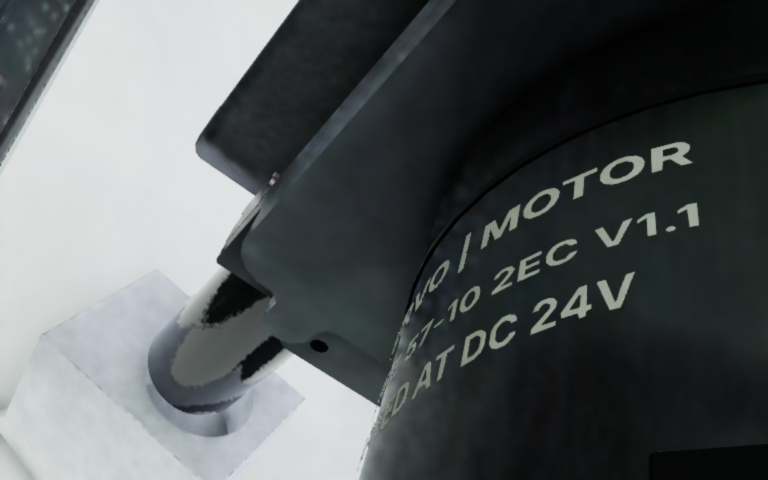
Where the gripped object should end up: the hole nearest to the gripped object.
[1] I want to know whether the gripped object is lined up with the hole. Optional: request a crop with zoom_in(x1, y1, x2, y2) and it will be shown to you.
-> zoom_in(20, 170, 330, 480)
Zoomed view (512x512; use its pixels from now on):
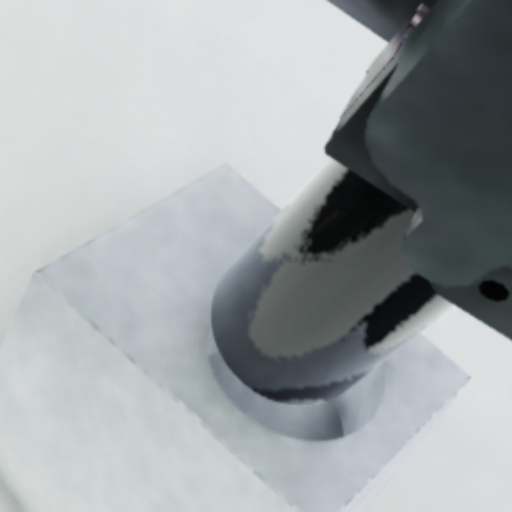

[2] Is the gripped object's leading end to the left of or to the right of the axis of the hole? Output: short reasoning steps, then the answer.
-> Leading end at [290, 326], hole at [299, 360]
Gap along the axis ≈ 6.5 mm
Pushed straight in, it lands at [278, 345]
Its miss has a component of 25.6 px to the left
Scale that way ≈ 4.76 px/mm
Offset = 25.6 / 4.76 = 5.4 mm
Answer: left

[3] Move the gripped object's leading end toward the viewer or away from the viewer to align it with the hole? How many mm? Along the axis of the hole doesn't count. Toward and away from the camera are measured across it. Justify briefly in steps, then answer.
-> Leading end at [290, 326], hole at [299, 360]
Gap along the axis ≈ 6.5 mm
Pushed straight in, it lands at [278, 345]
Its miss has a component of 3.0 px away from the viewer
Scale that way ≈ 3.59 px/mm
Offset = 3.0 / 3.59 = 0.8 mm
Answer: 0.8 mm toward

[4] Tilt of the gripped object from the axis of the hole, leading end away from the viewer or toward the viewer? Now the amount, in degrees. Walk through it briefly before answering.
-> If it were straight, the gripped object would be seen about 44° from end-on
It's seen about 32° from end-on
Its back end leans 44 - 32 = 12° toward the viewer, so its leading end points away from the viewer
Answer: 12° away
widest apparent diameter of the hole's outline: 187 px
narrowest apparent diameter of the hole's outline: 142 px
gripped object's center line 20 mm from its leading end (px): [330, 289]
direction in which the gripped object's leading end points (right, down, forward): [-0.56, 0.48, 0.68]
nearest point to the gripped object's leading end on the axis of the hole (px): [310, 342]
